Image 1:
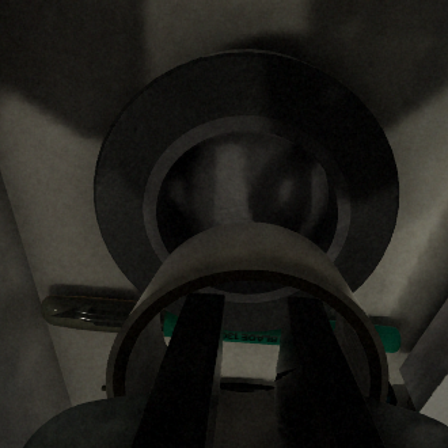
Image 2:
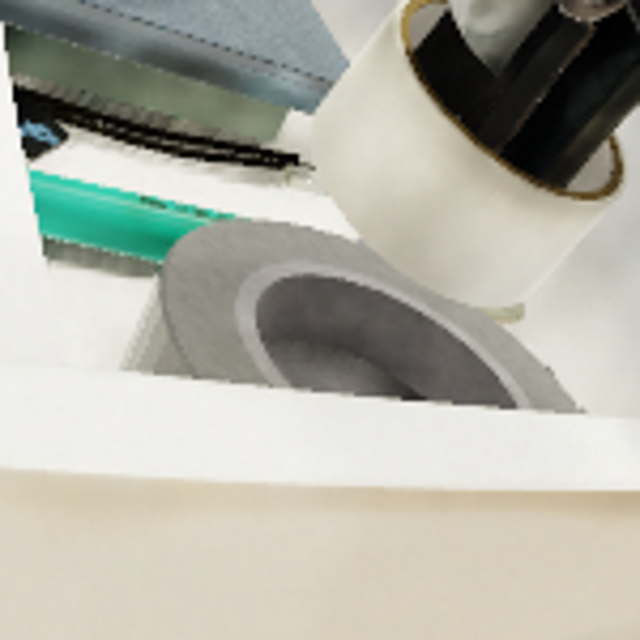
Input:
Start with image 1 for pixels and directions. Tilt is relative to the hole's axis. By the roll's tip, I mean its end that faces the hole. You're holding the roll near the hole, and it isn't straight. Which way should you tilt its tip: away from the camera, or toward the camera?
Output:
toward
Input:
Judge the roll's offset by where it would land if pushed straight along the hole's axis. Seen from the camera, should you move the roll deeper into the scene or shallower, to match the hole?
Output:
Shallower
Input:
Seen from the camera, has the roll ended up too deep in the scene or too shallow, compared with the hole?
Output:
Too deep
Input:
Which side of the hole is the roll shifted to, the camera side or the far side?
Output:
The far side, 11 mm.
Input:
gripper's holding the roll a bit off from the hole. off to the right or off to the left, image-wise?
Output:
to the right
